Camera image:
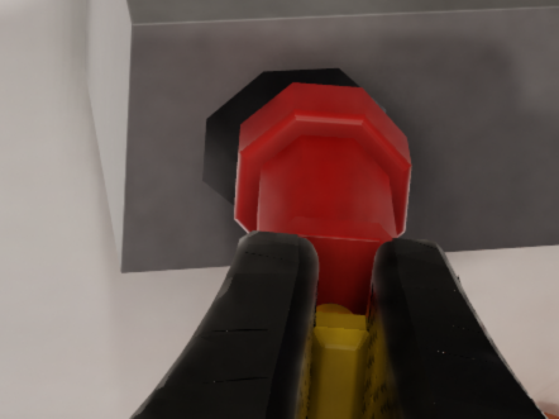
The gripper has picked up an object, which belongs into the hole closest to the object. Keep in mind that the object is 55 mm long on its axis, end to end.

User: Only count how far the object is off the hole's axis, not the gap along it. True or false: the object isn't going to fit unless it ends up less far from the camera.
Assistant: False
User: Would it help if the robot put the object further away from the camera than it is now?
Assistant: Yes
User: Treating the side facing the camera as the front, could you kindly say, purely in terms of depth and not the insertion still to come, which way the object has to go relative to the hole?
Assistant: Toward the back
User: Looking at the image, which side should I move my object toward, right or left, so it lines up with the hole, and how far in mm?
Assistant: Left, 2.4 mm
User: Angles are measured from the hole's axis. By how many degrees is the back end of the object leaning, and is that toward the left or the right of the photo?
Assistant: 6.3°, toward the left.
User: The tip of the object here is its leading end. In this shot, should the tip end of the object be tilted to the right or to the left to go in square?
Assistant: It should be tilted to the left.
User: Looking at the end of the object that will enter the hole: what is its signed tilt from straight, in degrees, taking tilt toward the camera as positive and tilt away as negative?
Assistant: -17.1°
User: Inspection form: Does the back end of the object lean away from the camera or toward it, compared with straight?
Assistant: The back end leans 17.1° toward the camera.
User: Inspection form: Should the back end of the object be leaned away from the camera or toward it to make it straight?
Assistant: The back end should be leaned 17.1° away from the camera.
